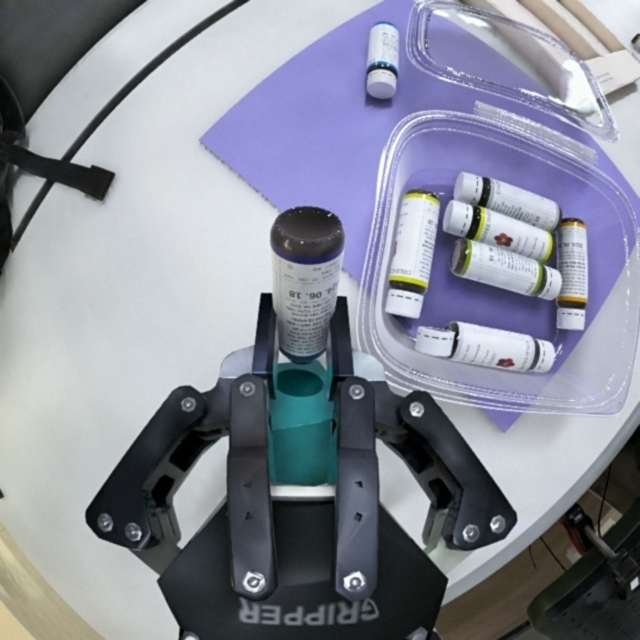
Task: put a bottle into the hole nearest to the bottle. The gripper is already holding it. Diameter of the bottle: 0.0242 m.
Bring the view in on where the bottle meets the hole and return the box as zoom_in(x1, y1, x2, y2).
zoom_in(200, 140, 490, 430)
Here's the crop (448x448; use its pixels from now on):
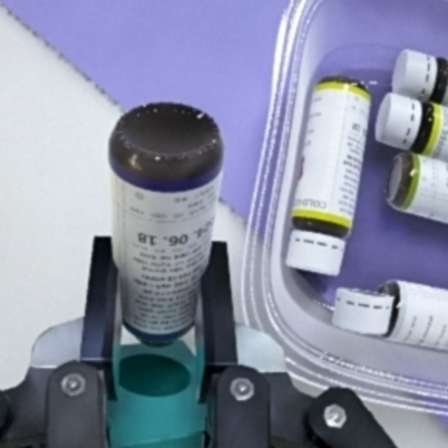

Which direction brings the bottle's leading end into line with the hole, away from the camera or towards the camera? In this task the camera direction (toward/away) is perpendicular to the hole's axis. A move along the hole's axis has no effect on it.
away

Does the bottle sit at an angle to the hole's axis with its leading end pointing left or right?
right

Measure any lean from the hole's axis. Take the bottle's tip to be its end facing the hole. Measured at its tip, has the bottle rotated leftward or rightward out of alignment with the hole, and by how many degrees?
Rightward, 2°

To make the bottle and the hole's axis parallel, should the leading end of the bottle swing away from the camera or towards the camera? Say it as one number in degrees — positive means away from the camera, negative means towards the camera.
-29

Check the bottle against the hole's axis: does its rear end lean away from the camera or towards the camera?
towards

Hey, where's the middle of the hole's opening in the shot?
(151, 374)

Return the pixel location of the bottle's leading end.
(157, 324)

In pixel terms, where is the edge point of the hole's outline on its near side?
(149, 396)

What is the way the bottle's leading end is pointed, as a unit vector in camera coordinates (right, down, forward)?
[-0.07, 0.63, 0.77]

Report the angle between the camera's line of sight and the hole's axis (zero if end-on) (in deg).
57

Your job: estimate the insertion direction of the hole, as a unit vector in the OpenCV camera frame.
[-0.12, 0.92, 0.36]

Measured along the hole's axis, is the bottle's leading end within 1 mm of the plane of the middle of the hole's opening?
no

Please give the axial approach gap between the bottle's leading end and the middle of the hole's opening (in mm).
19.1

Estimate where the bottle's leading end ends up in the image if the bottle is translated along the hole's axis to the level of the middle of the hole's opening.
(152, 377)

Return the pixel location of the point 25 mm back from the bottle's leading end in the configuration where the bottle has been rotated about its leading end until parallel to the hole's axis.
(165, 246)
